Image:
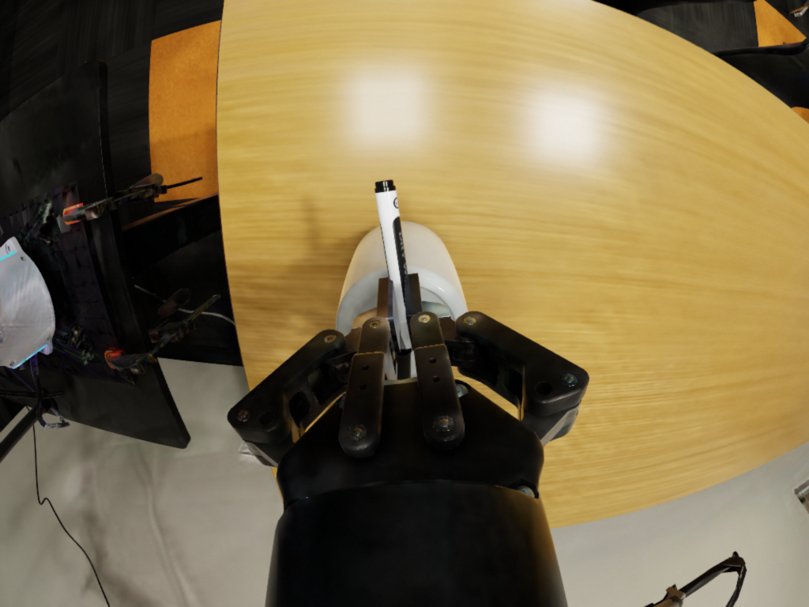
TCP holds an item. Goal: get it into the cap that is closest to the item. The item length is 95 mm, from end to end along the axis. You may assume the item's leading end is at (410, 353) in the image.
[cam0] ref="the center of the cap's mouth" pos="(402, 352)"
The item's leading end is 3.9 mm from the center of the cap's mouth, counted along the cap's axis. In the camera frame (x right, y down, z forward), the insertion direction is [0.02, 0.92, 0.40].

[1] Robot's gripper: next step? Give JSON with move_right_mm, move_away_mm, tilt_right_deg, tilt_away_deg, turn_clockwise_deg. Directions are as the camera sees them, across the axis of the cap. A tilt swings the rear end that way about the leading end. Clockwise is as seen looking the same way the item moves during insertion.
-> {"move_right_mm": -4.4, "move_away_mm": 7.3, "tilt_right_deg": 7, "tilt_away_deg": -3, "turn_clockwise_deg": 0}
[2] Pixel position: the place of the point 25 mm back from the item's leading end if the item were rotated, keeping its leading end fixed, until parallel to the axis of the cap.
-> (409, 313)
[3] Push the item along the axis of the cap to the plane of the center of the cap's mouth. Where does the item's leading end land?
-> (410, 359)
